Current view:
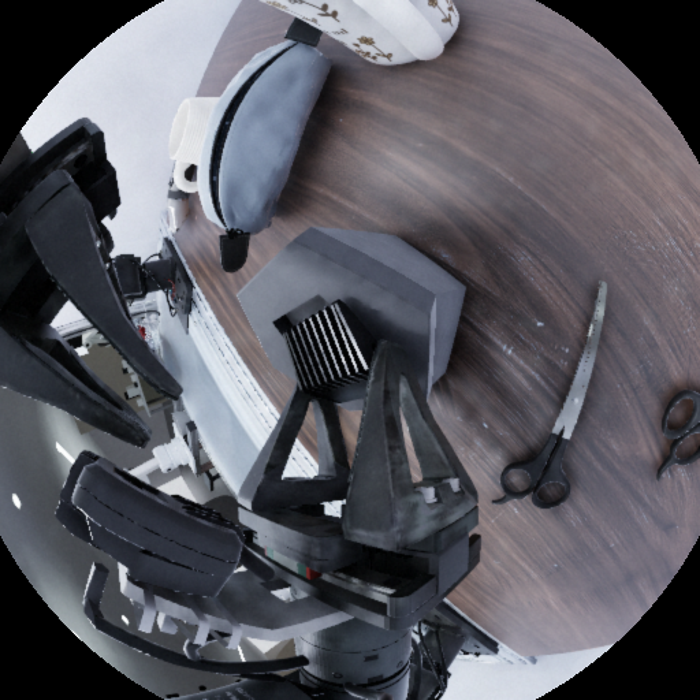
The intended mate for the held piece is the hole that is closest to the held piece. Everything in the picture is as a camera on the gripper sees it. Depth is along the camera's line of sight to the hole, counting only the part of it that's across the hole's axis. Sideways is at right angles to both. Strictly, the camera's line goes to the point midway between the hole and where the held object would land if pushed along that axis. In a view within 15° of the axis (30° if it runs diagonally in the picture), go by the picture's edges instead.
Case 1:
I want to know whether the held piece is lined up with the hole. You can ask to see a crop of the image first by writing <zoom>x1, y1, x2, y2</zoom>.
<zoom>240, 230, 490, 480</zoom>
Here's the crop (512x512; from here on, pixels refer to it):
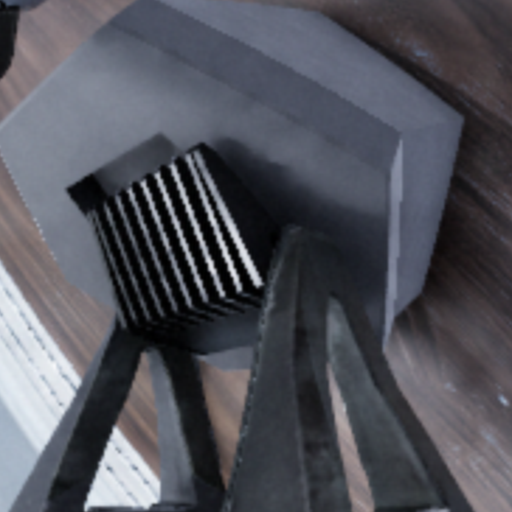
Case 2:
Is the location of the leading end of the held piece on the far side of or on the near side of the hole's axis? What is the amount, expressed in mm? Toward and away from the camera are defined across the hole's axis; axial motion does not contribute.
Near side, 11 mm
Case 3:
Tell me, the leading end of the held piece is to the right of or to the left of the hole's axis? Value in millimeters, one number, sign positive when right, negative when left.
9
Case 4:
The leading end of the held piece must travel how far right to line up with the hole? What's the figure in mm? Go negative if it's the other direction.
-9
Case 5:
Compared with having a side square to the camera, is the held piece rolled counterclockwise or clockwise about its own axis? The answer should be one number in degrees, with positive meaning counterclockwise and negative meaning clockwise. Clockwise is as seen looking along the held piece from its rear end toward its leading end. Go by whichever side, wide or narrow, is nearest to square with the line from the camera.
-28
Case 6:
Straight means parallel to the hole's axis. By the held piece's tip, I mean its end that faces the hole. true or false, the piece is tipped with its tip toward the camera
false
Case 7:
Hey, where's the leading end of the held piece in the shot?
(214, 255)
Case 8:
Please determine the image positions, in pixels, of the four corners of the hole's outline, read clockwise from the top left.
(56, 194), (174, 123), (319, 299), (183, 324)
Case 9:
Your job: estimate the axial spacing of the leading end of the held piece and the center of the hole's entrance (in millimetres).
5 mm
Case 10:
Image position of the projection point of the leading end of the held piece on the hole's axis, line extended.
(170, 257)
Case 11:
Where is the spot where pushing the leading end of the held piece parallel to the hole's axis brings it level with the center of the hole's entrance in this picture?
(222, 241)
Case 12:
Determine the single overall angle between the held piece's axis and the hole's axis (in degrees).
6 degrees
